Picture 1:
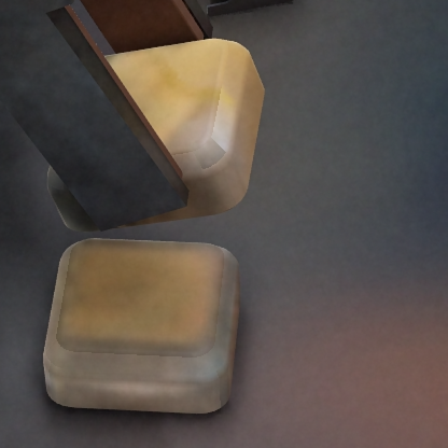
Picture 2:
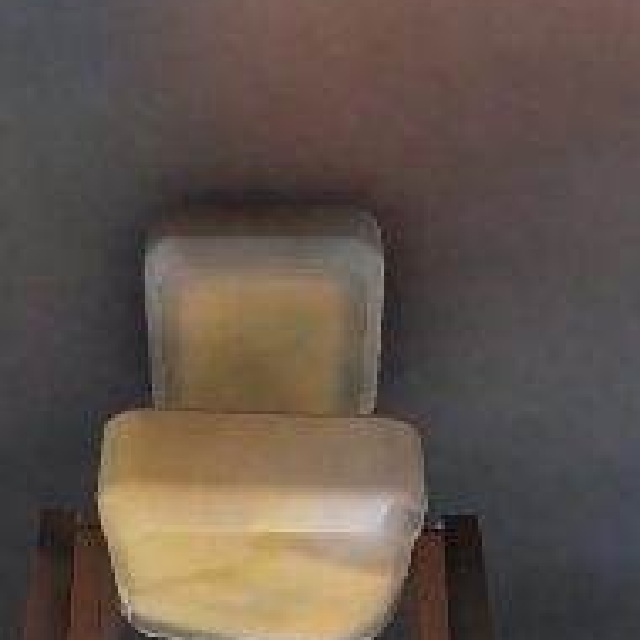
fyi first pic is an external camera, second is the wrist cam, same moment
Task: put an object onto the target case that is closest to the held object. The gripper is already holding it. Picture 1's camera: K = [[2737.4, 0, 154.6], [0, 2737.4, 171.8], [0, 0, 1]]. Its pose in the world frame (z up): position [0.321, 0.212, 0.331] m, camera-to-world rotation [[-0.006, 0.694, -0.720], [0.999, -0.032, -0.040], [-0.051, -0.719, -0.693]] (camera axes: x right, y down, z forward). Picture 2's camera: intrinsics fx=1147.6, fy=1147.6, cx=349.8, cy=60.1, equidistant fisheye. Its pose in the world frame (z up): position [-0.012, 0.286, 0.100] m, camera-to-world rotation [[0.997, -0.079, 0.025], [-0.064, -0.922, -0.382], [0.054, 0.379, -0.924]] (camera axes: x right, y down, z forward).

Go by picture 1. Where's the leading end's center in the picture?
(166, 157)
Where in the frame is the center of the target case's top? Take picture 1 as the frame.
(140, 295)
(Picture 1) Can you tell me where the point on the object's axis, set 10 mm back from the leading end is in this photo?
(147, 116)
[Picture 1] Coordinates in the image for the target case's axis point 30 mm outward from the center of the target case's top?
(131, 177)
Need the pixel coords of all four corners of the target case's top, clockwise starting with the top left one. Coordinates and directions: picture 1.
(69, 233), (230, 240), (215, 360), (48, 352)
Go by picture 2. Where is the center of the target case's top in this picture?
(263, 352)
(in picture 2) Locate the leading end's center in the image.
(259, 489)
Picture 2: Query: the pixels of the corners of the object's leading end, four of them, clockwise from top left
(101, 399), (426, 410), (389, 556), (122, 549)
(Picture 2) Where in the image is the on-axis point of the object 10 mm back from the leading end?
(259, 566)
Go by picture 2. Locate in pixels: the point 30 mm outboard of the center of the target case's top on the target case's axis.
(261, 499)
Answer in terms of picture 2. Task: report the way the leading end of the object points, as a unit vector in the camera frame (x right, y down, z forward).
[-0.04, -0.62, 0.78]
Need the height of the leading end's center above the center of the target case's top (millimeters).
35.0 mm
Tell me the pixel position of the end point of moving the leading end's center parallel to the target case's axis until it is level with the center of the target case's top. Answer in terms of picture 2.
(262, 315)
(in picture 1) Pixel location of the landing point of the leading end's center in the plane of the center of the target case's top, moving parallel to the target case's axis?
(175, 296)
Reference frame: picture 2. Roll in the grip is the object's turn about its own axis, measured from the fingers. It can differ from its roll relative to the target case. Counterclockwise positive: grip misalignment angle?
-2°
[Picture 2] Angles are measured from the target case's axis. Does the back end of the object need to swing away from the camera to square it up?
No
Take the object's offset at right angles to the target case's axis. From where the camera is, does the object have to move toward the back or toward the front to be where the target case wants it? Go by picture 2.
back
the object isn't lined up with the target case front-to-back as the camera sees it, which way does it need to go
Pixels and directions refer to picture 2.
back, away from the camera
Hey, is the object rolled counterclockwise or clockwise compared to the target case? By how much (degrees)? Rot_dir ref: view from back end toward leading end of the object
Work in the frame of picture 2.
clockwise, 2 degrees
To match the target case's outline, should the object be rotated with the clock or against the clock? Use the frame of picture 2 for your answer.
against
